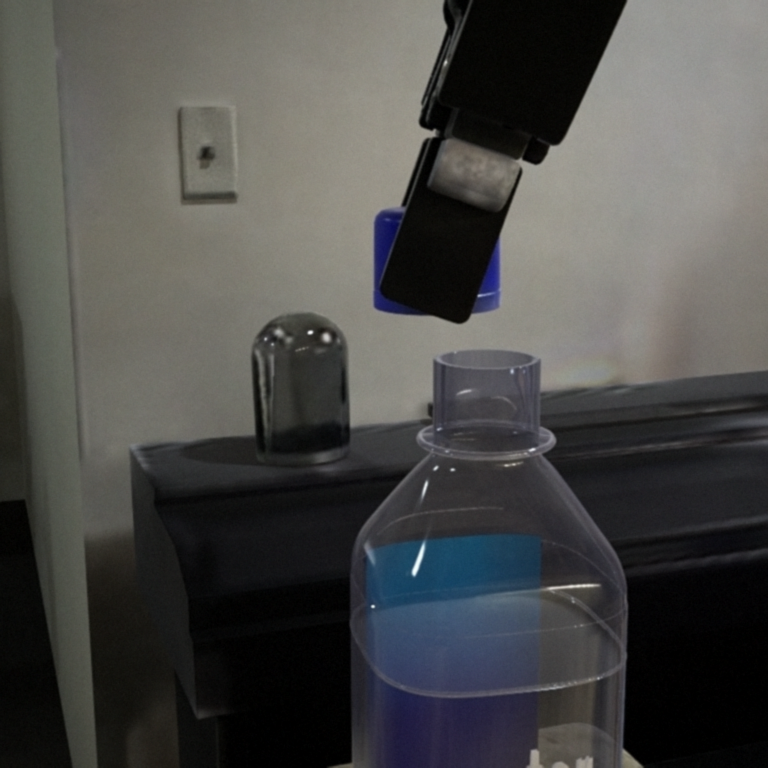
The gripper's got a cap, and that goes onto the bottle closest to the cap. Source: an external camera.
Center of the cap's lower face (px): [436, 306]
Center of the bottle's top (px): [486, 358]
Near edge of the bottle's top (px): [487, 369]
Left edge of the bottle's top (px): [432, 358]
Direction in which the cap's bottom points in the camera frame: [0.01, 0.98, 0.20]
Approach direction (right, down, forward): [0.01, 0.98, 0.21]
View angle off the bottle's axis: 79.0 degrees
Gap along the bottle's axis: 10.7 mm
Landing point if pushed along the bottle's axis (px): [436, 349]
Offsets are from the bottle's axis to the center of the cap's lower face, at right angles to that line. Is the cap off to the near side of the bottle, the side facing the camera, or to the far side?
far
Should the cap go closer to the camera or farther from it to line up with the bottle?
Closer
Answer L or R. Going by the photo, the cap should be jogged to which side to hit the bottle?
R
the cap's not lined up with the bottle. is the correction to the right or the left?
to the right
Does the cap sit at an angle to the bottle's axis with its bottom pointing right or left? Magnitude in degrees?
Right, 0.4 degrees
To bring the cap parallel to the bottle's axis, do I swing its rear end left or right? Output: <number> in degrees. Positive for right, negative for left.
+0.4
